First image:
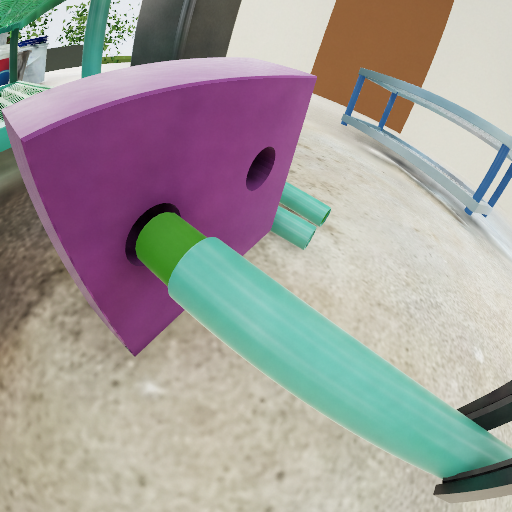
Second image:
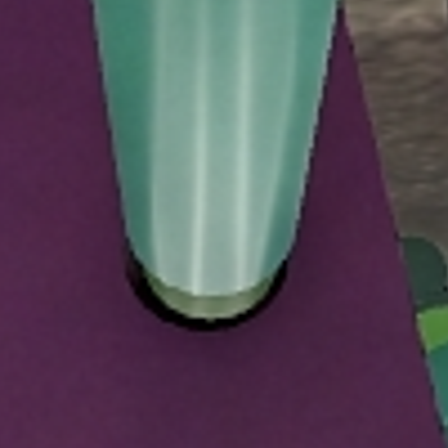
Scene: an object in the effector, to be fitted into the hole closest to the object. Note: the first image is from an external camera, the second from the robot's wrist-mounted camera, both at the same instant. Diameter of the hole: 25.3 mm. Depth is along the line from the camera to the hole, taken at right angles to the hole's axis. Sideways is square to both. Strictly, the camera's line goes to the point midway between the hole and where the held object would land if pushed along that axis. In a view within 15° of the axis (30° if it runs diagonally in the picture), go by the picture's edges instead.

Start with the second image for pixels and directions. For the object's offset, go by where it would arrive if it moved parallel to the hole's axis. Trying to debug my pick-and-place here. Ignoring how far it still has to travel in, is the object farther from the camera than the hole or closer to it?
Closer
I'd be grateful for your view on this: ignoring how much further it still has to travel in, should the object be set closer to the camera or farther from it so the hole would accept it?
farther
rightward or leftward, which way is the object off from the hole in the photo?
rightward
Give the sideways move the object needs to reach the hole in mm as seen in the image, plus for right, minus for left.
-0.7 mm
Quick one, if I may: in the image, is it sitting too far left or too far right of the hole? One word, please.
right
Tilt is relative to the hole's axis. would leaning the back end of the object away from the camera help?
no
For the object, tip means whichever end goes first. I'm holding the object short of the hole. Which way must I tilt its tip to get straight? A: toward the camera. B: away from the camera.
B
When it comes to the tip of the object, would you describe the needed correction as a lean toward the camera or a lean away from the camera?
Away
